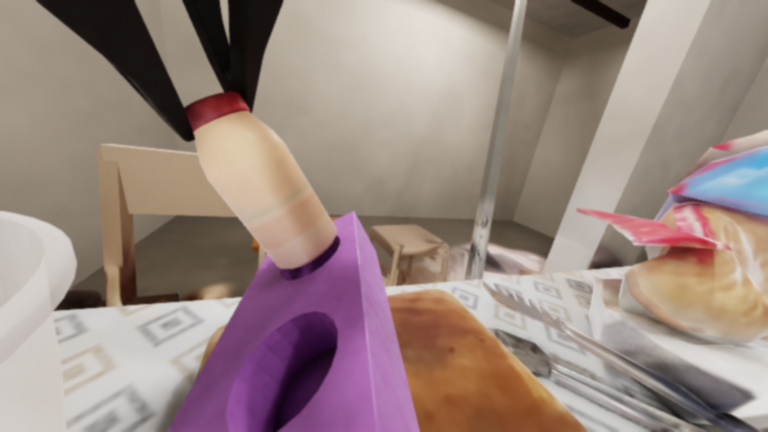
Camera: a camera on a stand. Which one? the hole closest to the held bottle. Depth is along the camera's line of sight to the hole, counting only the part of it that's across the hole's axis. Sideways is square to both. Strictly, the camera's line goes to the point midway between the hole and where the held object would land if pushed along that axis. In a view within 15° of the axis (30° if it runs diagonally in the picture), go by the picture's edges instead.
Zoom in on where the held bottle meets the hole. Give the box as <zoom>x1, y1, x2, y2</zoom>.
<zoom>100, 60, 420, 380</zoom>
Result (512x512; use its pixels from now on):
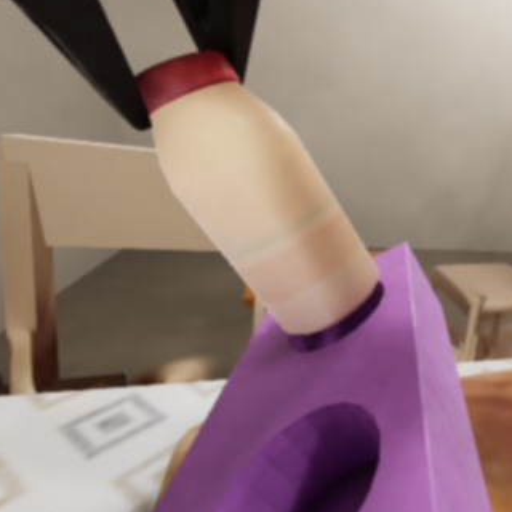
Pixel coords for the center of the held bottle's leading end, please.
(335,301)
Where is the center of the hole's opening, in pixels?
(336,312)
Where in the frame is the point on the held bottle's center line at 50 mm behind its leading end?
(246,173)
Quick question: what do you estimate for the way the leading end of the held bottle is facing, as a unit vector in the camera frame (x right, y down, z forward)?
[0.40, 0.82, 0.40]
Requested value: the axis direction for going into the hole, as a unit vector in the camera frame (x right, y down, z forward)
[0.39, 0.82, 0.42]
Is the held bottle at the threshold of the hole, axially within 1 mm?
No
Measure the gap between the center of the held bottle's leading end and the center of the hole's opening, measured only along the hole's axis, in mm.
4 mm
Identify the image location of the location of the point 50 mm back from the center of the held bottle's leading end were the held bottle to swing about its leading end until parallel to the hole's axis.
(246,173)
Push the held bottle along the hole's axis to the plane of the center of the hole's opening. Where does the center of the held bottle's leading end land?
(341,309)
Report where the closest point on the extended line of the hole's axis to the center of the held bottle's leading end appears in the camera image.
(331,304)
